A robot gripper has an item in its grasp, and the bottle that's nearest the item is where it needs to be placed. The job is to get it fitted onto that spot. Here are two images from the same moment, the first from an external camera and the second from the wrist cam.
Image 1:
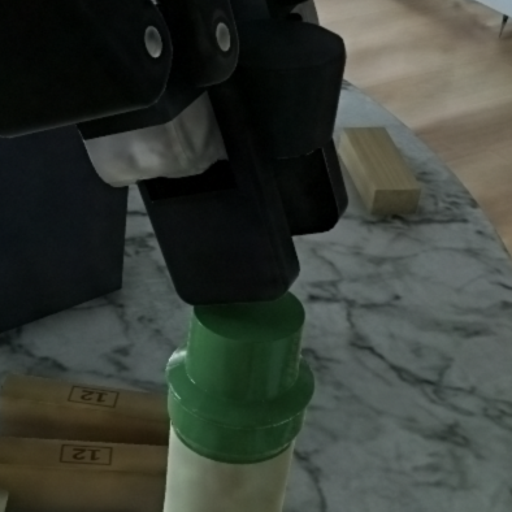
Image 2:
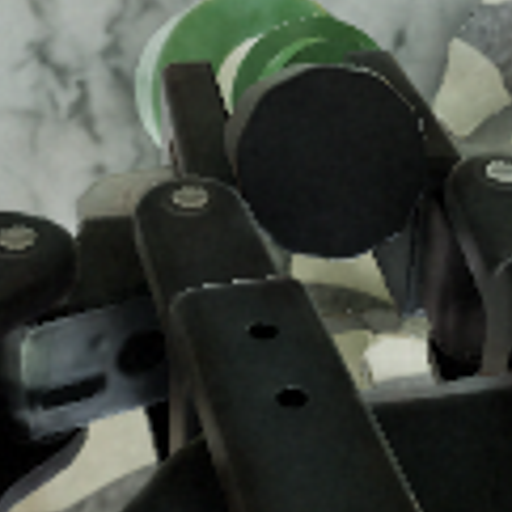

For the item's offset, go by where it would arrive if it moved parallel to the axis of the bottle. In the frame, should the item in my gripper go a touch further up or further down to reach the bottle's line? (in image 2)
up

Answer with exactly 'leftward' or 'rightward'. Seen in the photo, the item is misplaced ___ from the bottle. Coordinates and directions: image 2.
leftward

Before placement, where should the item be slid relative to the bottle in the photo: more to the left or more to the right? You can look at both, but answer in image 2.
It should be slid more to the right.

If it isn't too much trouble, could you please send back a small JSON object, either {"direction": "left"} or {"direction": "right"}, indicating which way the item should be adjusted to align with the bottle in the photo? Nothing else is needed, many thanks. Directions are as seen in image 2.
{"direction": "right"}
